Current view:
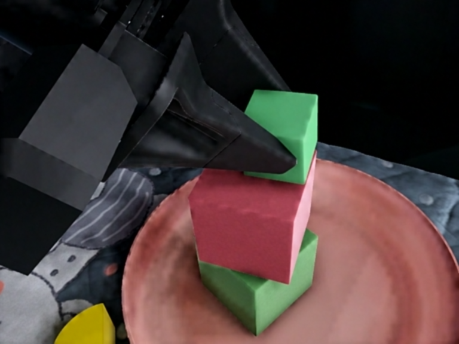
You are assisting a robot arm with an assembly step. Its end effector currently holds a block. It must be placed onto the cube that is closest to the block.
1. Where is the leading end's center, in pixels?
(281, 157)
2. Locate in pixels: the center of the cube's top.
(255, 171)
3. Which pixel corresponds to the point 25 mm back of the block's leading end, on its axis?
(278, 118)
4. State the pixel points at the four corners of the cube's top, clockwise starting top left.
(224, 132), (317, 148), (294, 221), (186, 197)
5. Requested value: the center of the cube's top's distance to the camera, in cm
20.5 cm
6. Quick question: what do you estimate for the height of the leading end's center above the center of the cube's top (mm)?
5.1 mm
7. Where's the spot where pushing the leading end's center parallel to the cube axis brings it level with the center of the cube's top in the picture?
(280, 165)
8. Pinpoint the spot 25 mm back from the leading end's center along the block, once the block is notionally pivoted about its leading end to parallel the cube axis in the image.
(282, 114)
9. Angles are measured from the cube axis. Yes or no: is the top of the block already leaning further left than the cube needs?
yes
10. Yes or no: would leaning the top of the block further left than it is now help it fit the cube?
no
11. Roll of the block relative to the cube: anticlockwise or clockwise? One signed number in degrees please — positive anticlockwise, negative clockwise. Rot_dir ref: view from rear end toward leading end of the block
0
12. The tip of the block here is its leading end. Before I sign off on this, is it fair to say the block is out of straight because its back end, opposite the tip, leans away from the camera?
No
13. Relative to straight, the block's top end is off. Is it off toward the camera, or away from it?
toward
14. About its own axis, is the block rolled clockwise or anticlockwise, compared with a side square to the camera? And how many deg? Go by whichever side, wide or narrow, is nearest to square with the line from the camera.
Clockwise, 18°
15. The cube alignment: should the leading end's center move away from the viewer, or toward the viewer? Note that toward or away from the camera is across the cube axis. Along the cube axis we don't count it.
Toward
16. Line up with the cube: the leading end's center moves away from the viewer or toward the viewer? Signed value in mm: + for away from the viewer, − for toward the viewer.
-4.6
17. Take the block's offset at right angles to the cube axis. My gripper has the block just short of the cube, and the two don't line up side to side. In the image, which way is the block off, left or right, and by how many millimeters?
Right, 12.4 mm
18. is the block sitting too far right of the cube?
yes
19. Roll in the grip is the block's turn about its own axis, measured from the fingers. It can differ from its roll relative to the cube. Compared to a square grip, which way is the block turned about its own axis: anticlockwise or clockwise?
Clockwise
